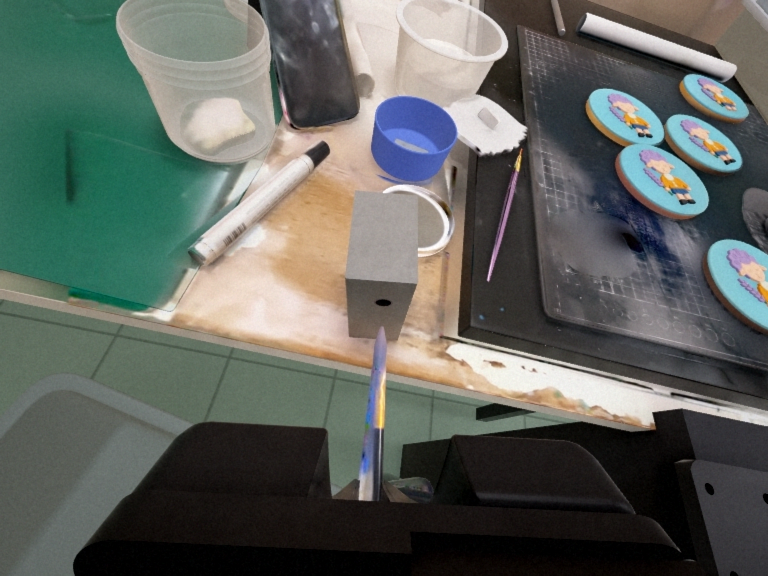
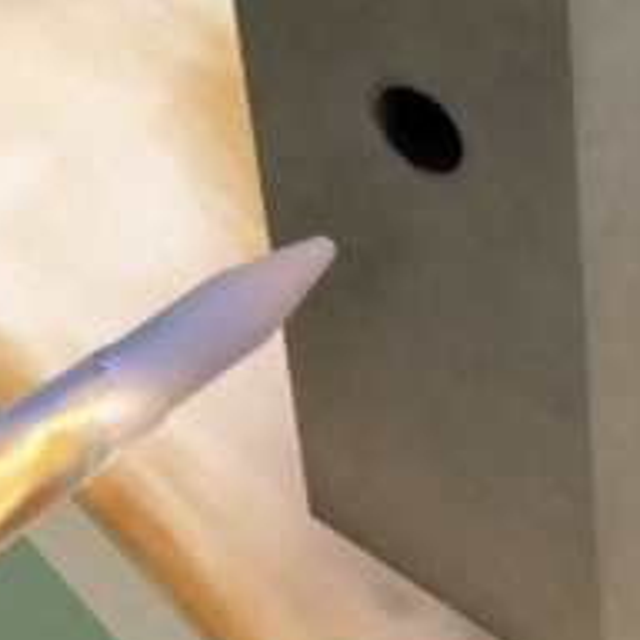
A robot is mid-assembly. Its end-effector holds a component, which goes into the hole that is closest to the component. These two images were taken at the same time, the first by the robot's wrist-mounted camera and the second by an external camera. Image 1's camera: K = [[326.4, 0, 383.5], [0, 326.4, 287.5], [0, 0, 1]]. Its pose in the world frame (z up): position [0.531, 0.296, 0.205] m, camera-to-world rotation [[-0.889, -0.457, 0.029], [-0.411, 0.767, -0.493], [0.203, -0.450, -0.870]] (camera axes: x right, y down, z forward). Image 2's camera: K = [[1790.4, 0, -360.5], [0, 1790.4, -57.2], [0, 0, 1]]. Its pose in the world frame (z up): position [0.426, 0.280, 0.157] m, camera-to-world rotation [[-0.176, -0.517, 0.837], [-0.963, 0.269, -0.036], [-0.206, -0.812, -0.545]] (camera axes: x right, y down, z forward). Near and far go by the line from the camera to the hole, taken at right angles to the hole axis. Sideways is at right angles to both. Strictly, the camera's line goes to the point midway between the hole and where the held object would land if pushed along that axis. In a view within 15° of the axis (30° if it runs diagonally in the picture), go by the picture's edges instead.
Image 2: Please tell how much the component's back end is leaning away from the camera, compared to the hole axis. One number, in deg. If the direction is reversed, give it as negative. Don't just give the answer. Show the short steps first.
If it were straight, the component would be seen about 57° from end-on
It's seen about 58° from end-on
Its back end leans 58 - 57 = 1° away from the camera, so its leading end points towards the camera
=> 1

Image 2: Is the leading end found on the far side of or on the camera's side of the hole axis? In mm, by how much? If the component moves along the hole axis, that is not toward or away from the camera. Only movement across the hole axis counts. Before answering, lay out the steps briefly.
Image 2: leading end at [327, 246], hole at [418, 130]
Image 1: leading end at [381, 327], hole at [383, 302]
Let g be the gap along the axis, d the offset away from image 2's camera, and s the offset downward in image 2
s ≈ 3.2 mm
In image 2 it looks 11.7 mm out along the axis: 0.8 g + 0.6 d - 0.01 s = 11.7
In image 1 it looks -0.1 mm across the axis (right is positive): -0.7 d + 0.72 s = -0.1
Solving: g = 12.1 mm, d = 3.4 mm
=> 3.4 mm to the far side

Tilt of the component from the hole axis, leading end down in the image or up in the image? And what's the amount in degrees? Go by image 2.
1 deg down
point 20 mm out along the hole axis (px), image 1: [381, 338]
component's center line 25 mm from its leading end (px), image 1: [378, 374]
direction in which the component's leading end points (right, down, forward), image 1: [0.06, -0.88, 0.46]
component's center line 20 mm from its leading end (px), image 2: [149, 371]
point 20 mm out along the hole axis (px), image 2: [251, 249]
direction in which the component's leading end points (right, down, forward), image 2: [0.83, -0.44, 0.33]
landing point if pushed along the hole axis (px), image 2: [424, 174]
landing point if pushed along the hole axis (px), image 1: [382, 306]

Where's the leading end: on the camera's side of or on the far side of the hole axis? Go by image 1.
far side

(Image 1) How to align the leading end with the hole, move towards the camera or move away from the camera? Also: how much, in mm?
4.6 mm towards
